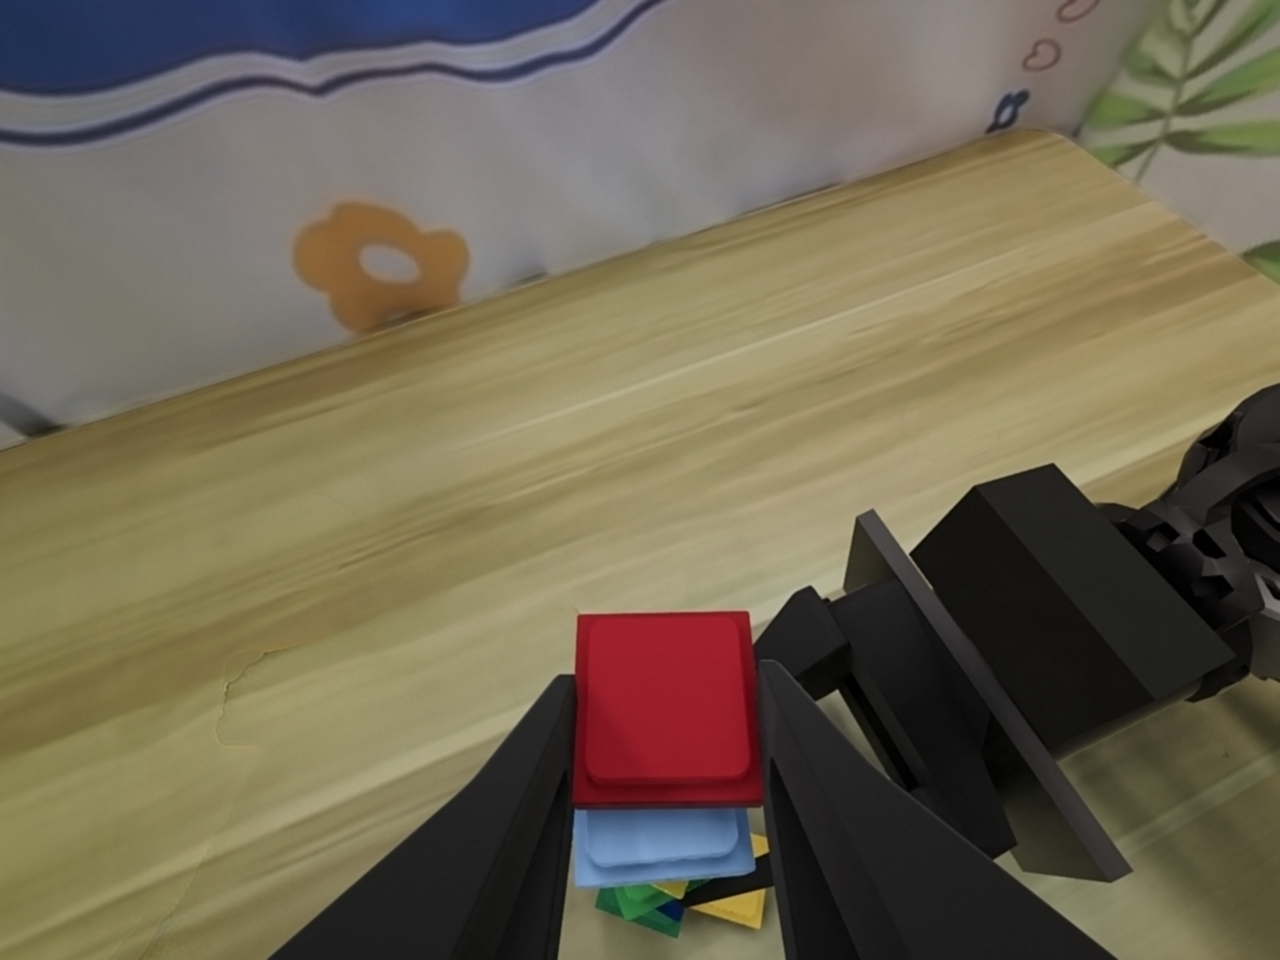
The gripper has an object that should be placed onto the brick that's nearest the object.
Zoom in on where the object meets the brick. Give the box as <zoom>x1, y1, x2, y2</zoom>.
<zoom>480, 440, 1000, 960</zoom>
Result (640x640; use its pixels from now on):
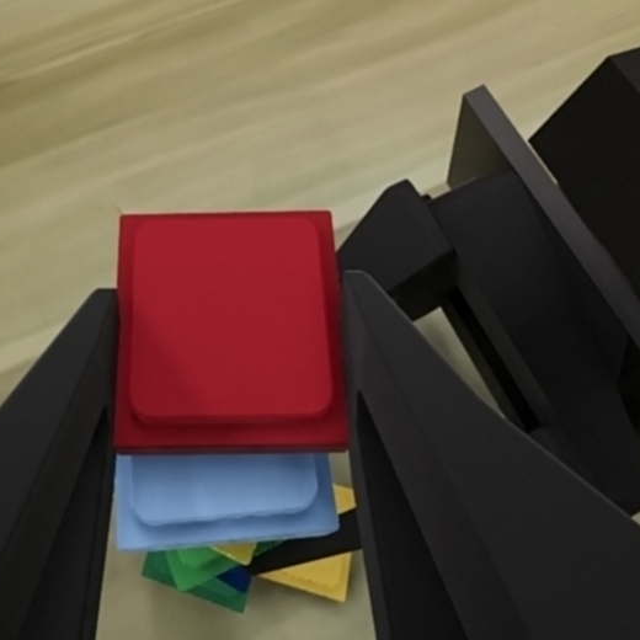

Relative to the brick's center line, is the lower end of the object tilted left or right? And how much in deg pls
Left, 1 deg

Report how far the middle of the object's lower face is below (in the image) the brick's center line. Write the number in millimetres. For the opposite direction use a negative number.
-9.9

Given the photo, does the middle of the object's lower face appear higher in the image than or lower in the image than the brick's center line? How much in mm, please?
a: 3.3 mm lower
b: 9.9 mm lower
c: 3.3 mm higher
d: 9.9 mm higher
d

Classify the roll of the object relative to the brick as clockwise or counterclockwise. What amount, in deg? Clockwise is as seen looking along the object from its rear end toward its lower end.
Clockwise, 4 deg

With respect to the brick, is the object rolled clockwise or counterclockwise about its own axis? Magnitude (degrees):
Clockwise, 4 deg

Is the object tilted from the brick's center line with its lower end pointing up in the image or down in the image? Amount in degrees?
0 deg

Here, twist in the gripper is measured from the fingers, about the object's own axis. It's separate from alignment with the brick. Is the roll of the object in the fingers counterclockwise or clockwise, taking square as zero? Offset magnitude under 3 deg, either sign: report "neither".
neither

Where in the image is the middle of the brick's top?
(217, 413)

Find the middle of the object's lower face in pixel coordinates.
(228, 336)

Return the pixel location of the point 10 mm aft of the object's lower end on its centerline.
(228, 318)

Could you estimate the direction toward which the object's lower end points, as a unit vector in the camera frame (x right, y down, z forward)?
[0.03, 0.54, 0.84]

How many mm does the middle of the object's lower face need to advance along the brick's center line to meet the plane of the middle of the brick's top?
Hard to tell from nearly end-on: roughly 1 to 15 mm. A side view would settle it.

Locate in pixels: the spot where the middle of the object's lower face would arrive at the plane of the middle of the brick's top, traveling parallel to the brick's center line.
(228, 343)
